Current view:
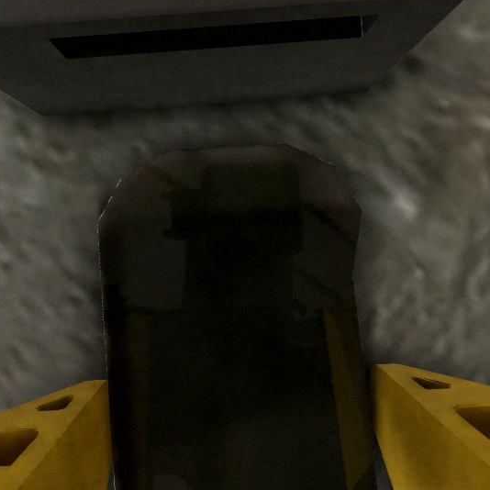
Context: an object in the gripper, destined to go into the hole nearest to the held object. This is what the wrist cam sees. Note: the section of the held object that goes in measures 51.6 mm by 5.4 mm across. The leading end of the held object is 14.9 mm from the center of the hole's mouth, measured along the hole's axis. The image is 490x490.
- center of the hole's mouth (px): [214, 37]
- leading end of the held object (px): [223, 146]
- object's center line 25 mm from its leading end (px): [232, 259]
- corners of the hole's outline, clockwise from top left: [47, 38], [379, 14], [363, 37], [66, 59]
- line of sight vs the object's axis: 80°
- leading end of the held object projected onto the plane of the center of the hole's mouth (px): [217, 79]
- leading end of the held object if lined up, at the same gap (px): [221, 124]
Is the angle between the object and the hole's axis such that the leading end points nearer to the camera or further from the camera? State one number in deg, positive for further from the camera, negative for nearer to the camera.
-2
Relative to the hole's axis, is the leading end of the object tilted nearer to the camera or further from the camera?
nearer
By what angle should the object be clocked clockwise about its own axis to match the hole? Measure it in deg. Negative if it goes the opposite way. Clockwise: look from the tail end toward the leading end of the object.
1
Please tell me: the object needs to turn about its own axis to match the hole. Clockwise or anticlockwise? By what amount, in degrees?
clockwise, 1°
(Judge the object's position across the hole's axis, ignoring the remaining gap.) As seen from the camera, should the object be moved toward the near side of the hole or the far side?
near
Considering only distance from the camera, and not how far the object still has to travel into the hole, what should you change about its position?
Move it closer to the camera
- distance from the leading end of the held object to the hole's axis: 19.4 mm
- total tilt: 2°
